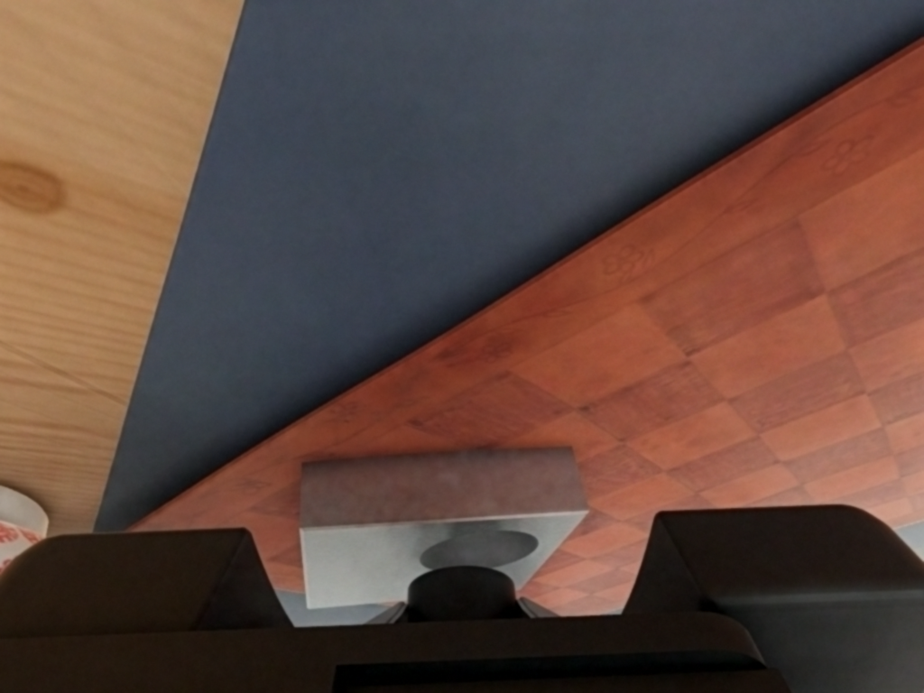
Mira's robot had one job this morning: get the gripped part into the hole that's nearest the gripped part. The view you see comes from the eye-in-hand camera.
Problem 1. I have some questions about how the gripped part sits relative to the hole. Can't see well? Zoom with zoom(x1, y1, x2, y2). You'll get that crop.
zoom(330, 413, 610, 693)
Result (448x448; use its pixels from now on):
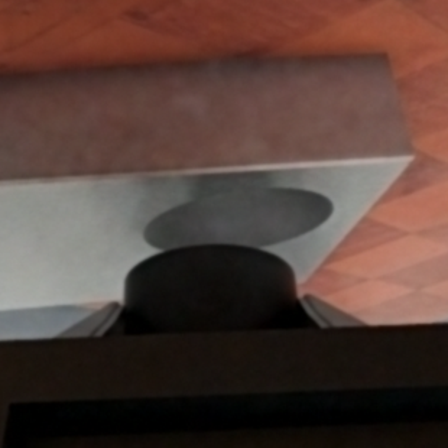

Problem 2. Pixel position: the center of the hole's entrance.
(238, 223)

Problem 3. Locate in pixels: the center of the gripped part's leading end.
(209, 281)

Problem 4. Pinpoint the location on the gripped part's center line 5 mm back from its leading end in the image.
(211, 311)

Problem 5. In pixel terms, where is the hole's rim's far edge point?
(241, 251)

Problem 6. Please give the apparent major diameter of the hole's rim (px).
192 px

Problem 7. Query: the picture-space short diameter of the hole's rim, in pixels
60 px

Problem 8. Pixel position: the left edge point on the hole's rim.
(143, 237)

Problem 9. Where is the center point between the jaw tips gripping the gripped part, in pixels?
(205, 321)

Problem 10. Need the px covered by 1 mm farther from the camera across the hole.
1.8

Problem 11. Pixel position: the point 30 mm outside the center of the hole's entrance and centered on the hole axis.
(267, 418)

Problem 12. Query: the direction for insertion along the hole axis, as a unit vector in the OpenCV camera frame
[-0.13, -0.79, 0.60]

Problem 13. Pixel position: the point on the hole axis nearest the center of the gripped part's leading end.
(246, 275)

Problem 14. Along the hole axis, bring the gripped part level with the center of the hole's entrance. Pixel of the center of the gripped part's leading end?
(203, 228)

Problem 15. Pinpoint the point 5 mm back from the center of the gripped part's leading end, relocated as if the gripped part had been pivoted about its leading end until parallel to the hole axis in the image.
(213, 312)

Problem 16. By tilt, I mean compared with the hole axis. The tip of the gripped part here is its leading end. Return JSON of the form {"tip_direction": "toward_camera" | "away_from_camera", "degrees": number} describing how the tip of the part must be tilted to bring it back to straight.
{"tip_direction": "toward_camera", "degrees": 9}

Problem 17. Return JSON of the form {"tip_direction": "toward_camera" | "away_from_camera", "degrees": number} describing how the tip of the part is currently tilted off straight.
{"tip_direction": "away_from_camera", "degrees": 9}

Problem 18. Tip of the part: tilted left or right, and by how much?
Right by 5°

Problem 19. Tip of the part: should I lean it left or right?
Left.
